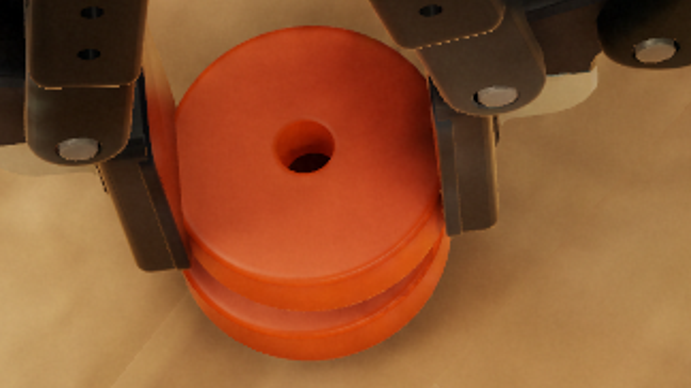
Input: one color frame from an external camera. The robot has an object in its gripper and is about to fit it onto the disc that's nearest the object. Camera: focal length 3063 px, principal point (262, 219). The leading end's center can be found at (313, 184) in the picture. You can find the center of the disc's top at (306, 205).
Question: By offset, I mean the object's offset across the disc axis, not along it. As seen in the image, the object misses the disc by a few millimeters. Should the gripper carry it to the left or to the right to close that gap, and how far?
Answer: To the left, 2 mm

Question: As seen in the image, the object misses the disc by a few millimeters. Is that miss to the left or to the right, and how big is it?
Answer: To the right, 2 mm

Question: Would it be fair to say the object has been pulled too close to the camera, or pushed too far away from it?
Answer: pushed

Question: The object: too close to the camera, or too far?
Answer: Too far

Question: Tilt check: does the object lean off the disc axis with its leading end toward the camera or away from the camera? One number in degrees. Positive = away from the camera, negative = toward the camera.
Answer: -1

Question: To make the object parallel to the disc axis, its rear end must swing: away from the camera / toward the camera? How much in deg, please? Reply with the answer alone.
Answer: Toward, 1°

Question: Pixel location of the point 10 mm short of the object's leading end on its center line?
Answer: (305, 151)

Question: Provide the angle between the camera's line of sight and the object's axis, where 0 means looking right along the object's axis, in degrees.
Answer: 25°

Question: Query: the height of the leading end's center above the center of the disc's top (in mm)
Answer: 2 mm

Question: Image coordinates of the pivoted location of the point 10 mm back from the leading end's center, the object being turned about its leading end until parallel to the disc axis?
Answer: (305, 153)
